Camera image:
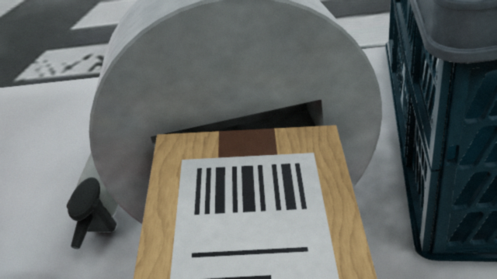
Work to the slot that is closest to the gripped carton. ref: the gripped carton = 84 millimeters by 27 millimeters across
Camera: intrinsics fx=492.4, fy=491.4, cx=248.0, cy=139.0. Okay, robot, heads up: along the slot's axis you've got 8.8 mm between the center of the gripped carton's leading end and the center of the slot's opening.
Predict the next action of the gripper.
Tilt the gripped carton's rear end 8 degrees right and 7 degrees closer to the camera, pivoting on its leading end. Turn it 6 degrees counterclockwise, as seen from its rear end. Shift the gripped carton 1.9 mm left. Then push it straight in.
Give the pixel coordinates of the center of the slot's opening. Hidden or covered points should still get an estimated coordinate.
(241, 141)
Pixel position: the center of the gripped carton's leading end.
(247, 150)
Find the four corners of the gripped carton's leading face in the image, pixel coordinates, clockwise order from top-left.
(156, 134), (336, 124), (332, 166), (165, 174)
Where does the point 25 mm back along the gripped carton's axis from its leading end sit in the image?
(249, 188)
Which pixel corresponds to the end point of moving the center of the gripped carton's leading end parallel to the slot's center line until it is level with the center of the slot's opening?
(245, 141)
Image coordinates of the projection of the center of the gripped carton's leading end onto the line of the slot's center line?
(243, 150)
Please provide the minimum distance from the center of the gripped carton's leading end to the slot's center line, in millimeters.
2.0
